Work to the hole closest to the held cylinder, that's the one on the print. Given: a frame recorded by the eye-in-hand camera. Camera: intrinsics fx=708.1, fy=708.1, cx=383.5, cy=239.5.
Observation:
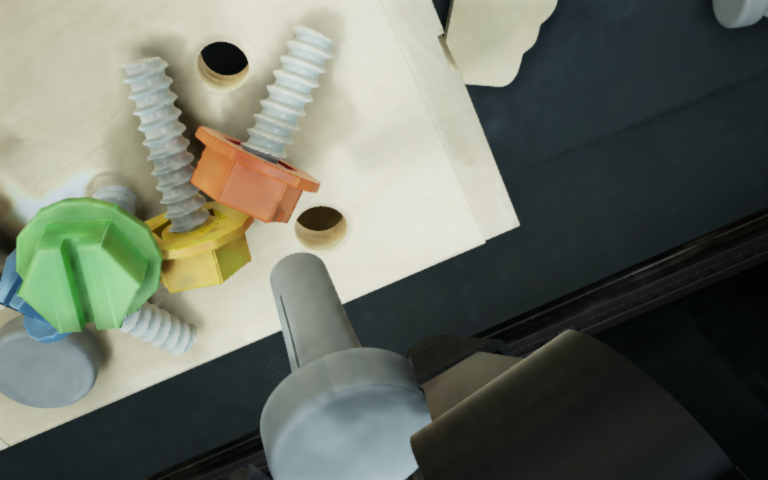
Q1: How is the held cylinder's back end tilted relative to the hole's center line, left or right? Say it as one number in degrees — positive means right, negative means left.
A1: +10
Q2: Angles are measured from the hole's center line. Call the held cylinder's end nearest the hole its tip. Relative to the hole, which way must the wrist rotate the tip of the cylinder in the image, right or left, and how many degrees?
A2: Right, 10 degrees
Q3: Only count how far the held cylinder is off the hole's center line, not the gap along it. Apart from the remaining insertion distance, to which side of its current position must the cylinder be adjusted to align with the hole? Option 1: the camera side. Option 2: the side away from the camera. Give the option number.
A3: 2
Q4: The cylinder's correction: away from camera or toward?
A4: Away from the camera.
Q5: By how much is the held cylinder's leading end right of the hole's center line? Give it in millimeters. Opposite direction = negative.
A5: -6.9
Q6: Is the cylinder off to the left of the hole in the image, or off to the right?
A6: It's off to the left.
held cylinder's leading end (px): (298, 275)
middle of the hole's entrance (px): (320, 229)
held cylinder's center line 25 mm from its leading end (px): (321, 342)
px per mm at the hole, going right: 3.3
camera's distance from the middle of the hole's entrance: 21.6 cm
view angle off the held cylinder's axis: 38 degrees
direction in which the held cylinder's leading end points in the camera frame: [-0.29, -0.54, 0.79]
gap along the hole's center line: 42.1 mm
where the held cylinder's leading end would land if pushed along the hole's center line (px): (295, 190)
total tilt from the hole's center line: 10 degrees
